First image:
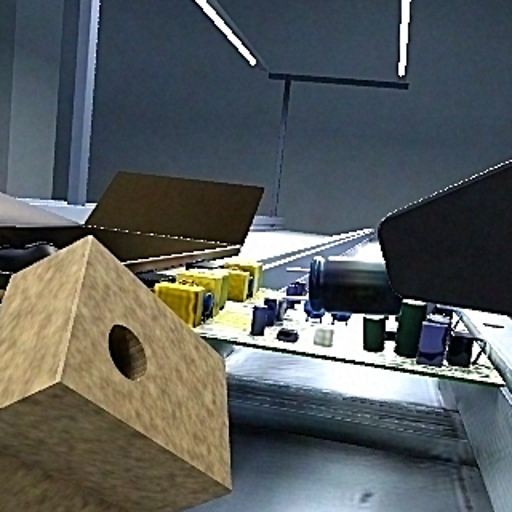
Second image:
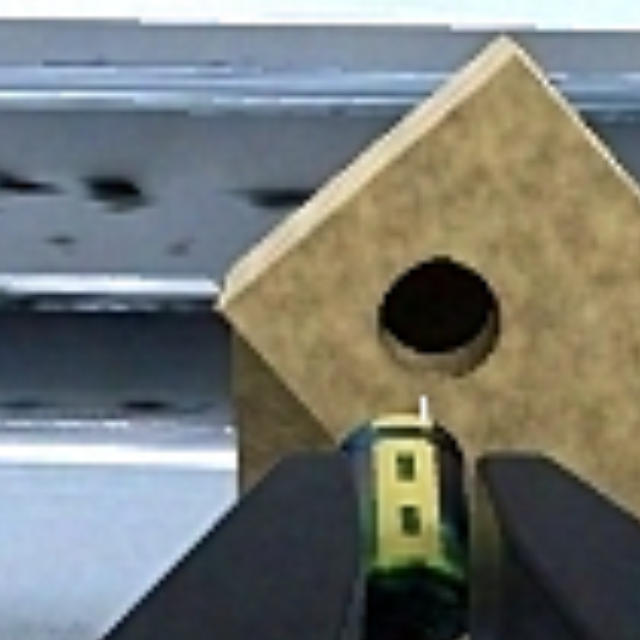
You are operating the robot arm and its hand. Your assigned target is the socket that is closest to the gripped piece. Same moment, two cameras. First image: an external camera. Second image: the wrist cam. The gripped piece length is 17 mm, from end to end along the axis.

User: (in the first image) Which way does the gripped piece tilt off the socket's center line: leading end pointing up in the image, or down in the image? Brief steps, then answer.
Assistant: Leading end at (284, 283)
10 mm back along its center line: (351, 285)
If it were straight, that would be at (344, 256)
The difference has a component of 29.9 px down in the image
At about 6.82 px/mm, that's 29.9 / 6.82 = 4.4 mm
Its back end leans asin(4.4 / 10) = 26° that way, so its leading end points up in the image
Answer: up

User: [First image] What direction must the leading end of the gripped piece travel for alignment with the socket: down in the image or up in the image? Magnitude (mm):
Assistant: 0.4 mm up

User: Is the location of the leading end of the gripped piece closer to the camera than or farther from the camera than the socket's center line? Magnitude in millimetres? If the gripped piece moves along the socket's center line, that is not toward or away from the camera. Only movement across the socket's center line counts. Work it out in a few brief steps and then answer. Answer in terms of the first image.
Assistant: Leading end at (284, 283), socket at (128, 352)
Gap along the axis ≈ 30.8 mm
Pushed straight in, it lands at (116, 360)
Its miss has a component of 13.9 px closer to the camera
Scale that way ≈ 3.49 px/mm
Offset = 13.9 / 3.49 = 4.0 mm
Answer: 4.0 mm closer
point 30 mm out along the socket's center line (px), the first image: (284, 280)
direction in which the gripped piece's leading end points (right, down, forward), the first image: [-0.99, -0.03, 0.14]
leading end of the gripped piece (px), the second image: (396, 419)
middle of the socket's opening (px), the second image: (439, 320)
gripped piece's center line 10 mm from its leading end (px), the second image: (403, 525)
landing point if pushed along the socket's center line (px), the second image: (390, 323)
